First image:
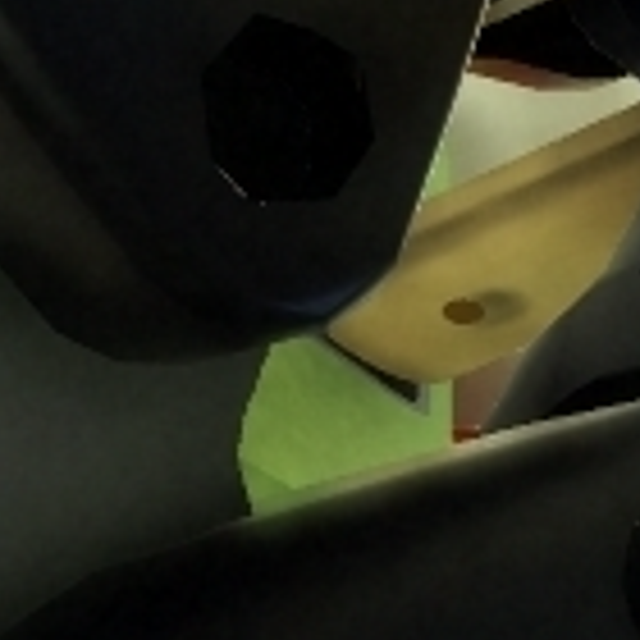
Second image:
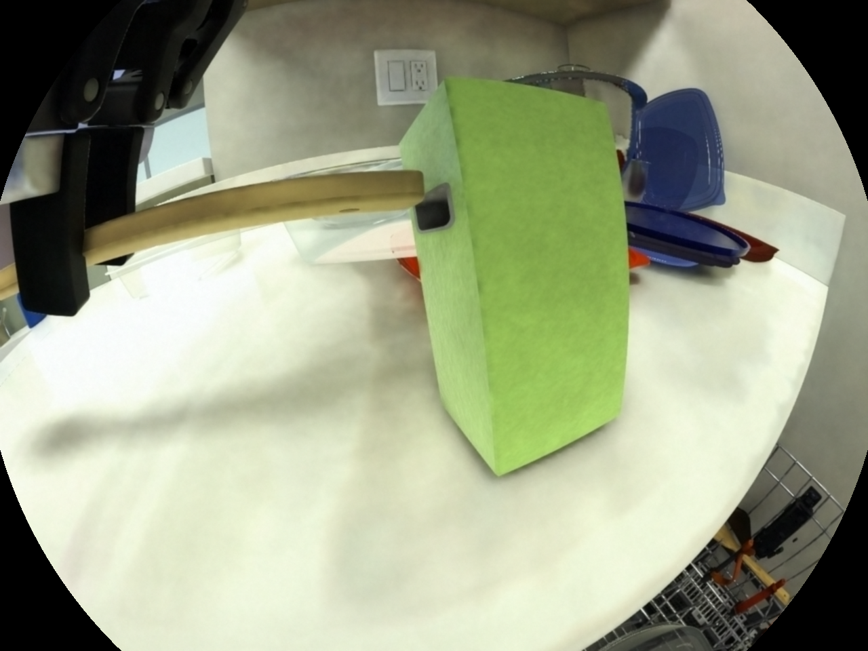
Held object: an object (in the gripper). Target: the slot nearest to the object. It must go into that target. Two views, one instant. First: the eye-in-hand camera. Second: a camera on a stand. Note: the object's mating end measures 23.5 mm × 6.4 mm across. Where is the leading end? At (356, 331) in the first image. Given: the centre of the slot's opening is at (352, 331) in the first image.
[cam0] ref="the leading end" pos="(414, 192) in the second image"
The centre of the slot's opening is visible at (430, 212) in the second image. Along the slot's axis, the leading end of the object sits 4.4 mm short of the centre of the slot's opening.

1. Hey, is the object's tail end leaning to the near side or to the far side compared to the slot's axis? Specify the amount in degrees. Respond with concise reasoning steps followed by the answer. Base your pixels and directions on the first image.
If it were straight, the object would be seen about 59° from end-on
It's seen about 52° from end-on
Its tail end leans 59 - 52 = 7° to the near side, so its leading end points to the far side
Answer: Near side, 7 degrees

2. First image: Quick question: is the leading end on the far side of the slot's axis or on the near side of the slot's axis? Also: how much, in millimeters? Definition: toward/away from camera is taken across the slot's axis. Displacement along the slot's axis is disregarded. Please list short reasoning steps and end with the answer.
The first image: leading end at (356, 331), slot at (352, 331)
The second image: leading end at (414, 192), slot at (430, 212)
Let g be the gap along the axis, d the offset away from the first image's camera, and s the offset downward in the first image
s ≈ 0.2 mm
In the first image it looks 0.4 mm out along the axis: 0.85 g + 0.52 d = 0.4
In the second image it looks -5.0 mm across the axis (down is positive): 0.77 d - 0.64 s = -5.0
Solving: g = 4.3 mm, d = -6.3 mm
Answer: Near side, 6.3 mm

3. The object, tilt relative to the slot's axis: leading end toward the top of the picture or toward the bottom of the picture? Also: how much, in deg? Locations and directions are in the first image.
Up, 2 degrees
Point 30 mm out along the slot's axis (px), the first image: (561, 228)
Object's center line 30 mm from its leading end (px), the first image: (567, 235)
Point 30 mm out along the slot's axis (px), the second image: (306, 234)
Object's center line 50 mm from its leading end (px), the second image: (193, 217)
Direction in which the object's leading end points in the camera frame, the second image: [0.93, -0.15, 0.34]
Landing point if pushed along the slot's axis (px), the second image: (432, 190)
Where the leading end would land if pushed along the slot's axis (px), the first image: (325, 346)
